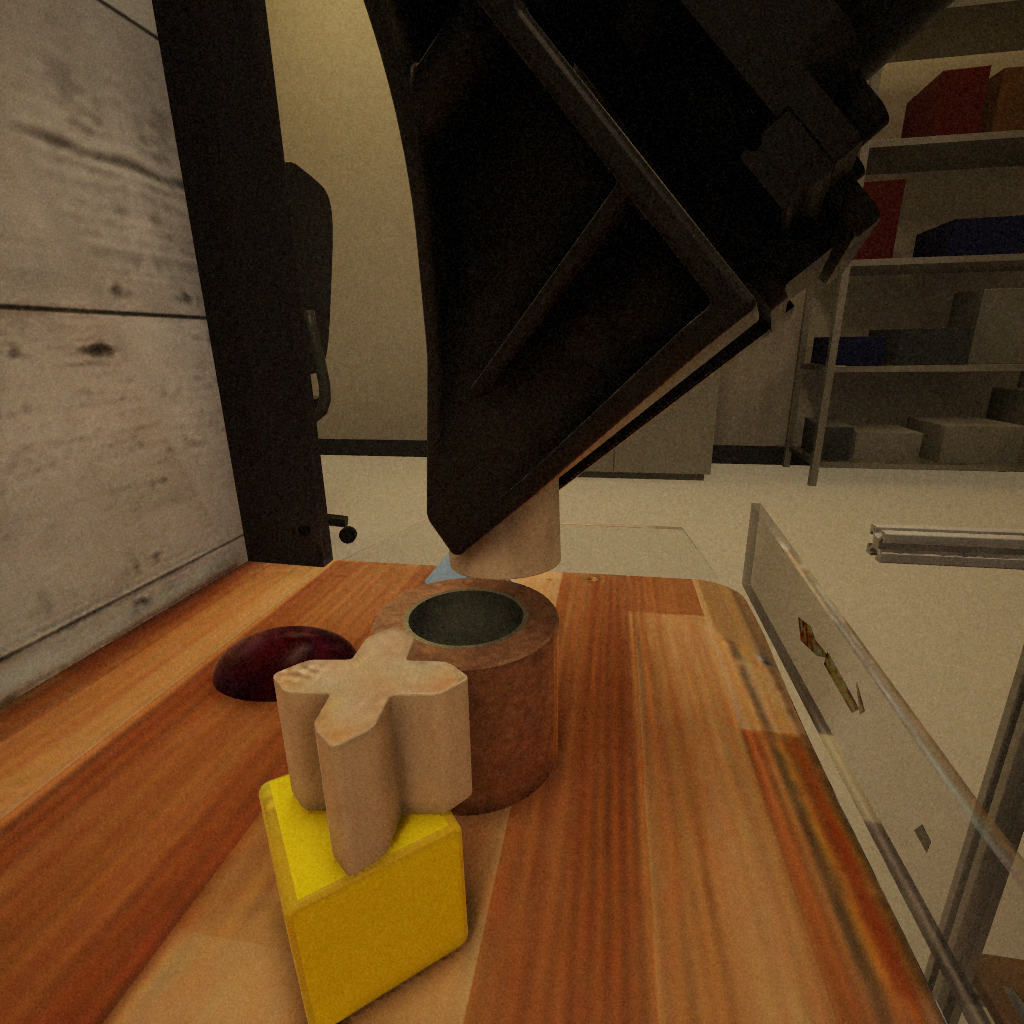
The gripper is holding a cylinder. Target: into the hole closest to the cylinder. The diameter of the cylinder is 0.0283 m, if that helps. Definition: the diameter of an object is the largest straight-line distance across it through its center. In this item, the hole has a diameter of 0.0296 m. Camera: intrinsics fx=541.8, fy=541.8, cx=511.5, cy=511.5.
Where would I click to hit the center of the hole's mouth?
[466, 615]
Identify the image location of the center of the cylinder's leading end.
[505, 561]
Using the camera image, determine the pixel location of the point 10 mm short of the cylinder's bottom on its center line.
[503, 523]
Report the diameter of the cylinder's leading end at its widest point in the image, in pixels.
111 px
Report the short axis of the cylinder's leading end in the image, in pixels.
34 px
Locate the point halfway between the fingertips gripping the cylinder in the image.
[470, 519]
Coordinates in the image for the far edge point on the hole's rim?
[467, 590]
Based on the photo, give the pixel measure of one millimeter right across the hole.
3.9
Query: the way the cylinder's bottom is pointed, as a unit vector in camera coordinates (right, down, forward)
[0.05, 0.98, 0.22]
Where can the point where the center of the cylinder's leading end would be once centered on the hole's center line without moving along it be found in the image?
[463, 565]
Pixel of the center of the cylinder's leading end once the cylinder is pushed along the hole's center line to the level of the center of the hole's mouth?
[506, 611]
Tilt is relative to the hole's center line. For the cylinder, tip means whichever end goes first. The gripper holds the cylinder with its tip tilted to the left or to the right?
The tip is tilted to the right.
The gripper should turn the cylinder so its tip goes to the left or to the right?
So the tip goes to the left.
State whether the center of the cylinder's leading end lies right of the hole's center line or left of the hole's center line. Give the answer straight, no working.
Right
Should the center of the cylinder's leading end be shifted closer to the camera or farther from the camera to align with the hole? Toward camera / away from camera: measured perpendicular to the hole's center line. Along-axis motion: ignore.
Closer
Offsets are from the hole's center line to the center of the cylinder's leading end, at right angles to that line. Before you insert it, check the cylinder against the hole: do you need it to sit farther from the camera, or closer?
Closer
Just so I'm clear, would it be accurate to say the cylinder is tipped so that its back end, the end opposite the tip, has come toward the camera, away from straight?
No
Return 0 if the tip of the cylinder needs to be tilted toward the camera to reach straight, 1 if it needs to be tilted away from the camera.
1
